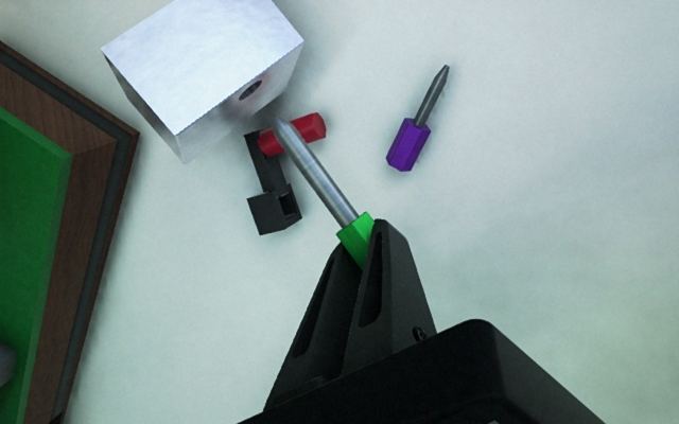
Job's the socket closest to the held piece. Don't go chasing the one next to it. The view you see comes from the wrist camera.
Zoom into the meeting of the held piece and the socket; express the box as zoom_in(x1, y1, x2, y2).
zoom_in(210, 80, 340, 210)
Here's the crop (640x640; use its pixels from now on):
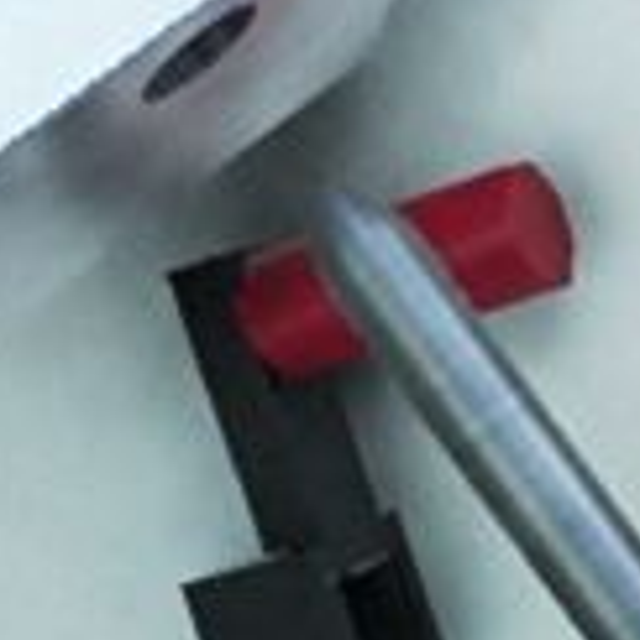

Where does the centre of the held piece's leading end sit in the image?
x=320, y=191

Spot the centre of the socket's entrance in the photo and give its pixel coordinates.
x=199, y=53

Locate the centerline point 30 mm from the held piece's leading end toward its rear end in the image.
x=559, y=516

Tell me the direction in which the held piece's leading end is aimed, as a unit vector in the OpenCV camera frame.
[-0.59, -0.81, 0.00]

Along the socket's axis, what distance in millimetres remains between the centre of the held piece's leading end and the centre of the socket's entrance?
13 mm

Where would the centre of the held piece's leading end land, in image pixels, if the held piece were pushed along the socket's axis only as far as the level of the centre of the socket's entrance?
x=200, y=49

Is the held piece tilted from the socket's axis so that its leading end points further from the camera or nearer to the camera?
Further

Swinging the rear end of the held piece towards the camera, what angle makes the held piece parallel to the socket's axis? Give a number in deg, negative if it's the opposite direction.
-5.1

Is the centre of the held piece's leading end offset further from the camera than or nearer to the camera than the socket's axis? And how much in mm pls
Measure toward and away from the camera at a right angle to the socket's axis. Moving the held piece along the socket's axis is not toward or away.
Nearer, 1 mm

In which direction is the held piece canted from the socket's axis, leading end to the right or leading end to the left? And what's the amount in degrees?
Right, 3.6°

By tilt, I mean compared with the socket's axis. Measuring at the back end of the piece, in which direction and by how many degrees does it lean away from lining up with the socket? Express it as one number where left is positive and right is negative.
+3.6°
